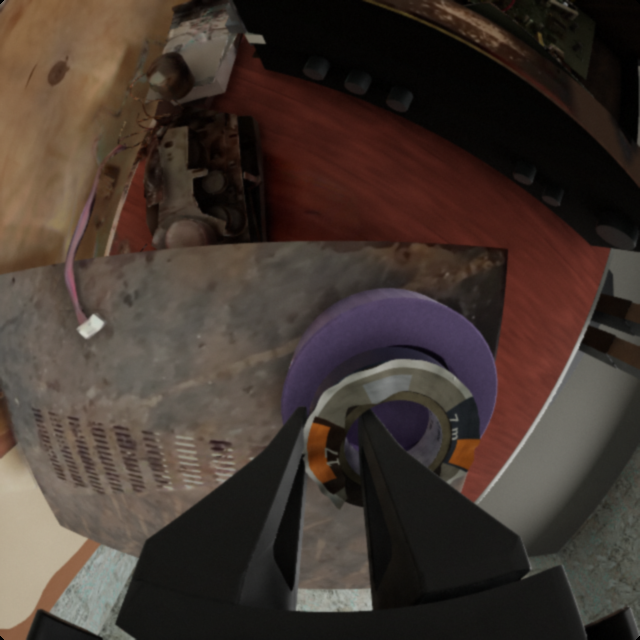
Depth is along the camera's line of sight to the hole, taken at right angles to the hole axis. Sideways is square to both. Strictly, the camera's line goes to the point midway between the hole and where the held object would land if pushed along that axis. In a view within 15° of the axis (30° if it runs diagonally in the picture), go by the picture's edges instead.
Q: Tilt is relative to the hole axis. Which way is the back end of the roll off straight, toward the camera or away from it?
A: Toward the camera, by 4°.
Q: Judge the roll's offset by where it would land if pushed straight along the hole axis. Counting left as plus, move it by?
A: -5.0 mm
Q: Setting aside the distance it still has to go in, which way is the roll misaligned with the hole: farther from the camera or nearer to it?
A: Nearer
